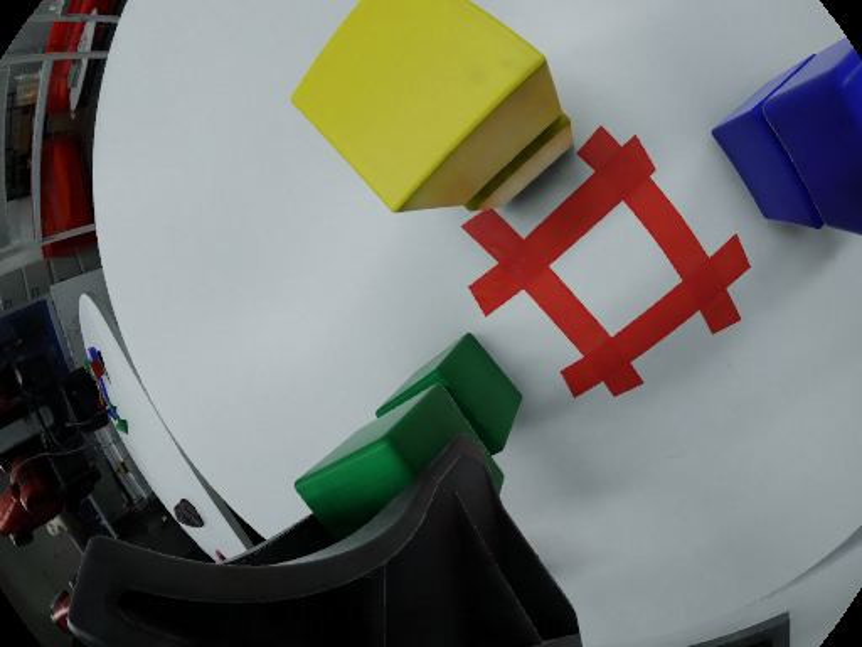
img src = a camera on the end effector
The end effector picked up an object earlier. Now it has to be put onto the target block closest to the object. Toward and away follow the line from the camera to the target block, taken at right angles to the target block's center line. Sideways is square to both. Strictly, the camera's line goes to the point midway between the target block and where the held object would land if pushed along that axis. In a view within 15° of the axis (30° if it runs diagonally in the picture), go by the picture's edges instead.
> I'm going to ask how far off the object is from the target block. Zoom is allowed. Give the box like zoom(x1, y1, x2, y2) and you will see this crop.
zoom(330, 290, 640, 600)
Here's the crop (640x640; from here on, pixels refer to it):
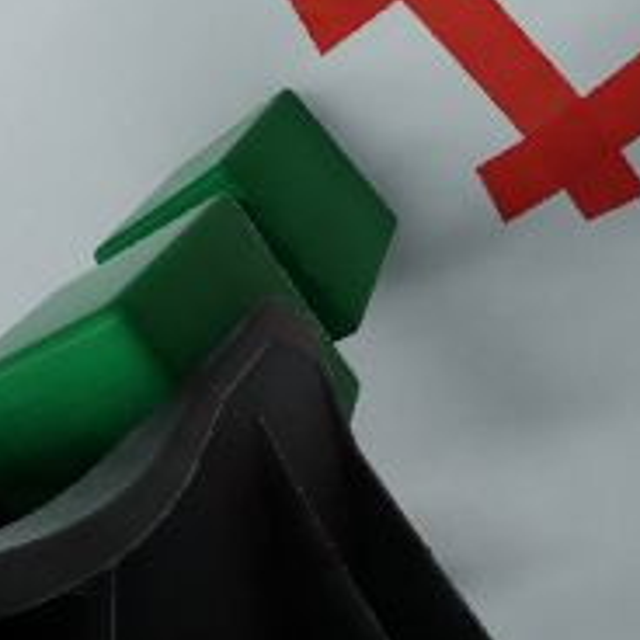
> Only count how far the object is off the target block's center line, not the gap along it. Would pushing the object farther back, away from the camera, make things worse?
No
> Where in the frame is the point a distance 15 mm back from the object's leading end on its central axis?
[176, 374]
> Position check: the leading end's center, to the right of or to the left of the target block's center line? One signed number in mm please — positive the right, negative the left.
3.1
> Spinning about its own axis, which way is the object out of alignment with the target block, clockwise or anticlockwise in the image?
It's out clockwise.
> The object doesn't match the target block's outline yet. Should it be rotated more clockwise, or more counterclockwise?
It should be rotated more counterclockwise.
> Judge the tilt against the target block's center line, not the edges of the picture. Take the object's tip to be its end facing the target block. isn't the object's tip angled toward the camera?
no
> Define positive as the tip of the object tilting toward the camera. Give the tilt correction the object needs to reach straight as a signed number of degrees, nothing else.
12
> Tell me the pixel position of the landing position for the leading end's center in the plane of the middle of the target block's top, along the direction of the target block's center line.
[235, 290]
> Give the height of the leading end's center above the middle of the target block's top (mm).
17.5 mm
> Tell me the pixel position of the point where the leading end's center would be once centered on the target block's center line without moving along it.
[182, 343]
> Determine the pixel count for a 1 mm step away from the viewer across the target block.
3.0
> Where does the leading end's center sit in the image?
[203, 337]
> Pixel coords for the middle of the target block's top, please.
[215, 297]
